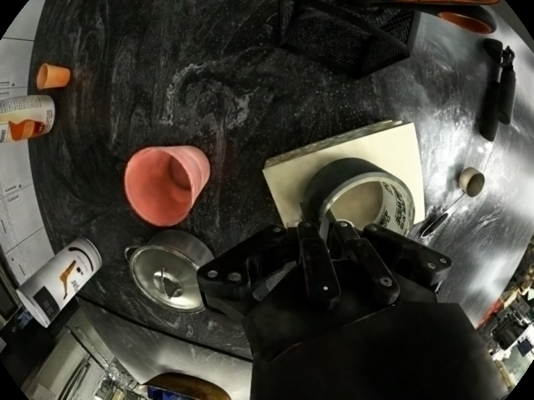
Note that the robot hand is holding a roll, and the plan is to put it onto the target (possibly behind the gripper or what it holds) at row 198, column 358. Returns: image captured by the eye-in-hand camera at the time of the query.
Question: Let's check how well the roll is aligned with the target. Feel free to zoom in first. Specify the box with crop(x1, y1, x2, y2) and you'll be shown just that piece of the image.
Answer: crop(190, 30, 490, 330)
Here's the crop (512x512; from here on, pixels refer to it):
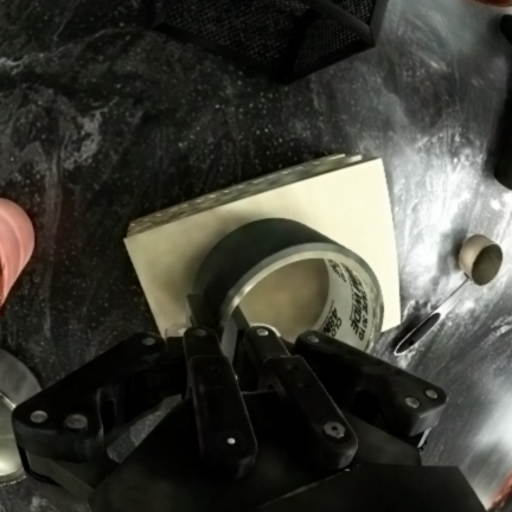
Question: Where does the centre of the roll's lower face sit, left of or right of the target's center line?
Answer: Left
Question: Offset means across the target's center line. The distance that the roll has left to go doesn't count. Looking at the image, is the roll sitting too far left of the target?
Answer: Yes
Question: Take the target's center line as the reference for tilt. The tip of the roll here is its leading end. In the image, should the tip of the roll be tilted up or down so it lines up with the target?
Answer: down
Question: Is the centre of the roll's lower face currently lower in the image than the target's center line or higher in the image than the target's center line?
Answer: Lower
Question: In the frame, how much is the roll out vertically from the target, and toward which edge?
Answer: 3.8 mm, toward the bottom edge
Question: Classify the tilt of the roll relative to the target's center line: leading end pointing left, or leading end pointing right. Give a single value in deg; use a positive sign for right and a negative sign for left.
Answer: -1
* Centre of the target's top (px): (287, 286)
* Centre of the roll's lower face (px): (269, 295)
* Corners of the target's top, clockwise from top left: (122, 238), (382, 156), (401, 324), (185, 403)
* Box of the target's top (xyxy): [122, 156, 401, 403]
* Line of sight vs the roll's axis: 30 degrees
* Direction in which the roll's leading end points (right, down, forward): [0.03, -0.38, 0.93]
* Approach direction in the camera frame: [0.04, -0.35, 0.93]
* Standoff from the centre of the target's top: 3.4 mm
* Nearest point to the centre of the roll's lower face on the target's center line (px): (289, 289)
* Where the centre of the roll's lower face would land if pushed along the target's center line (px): (267, 292)
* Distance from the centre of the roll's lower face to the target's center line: 12.6 mm
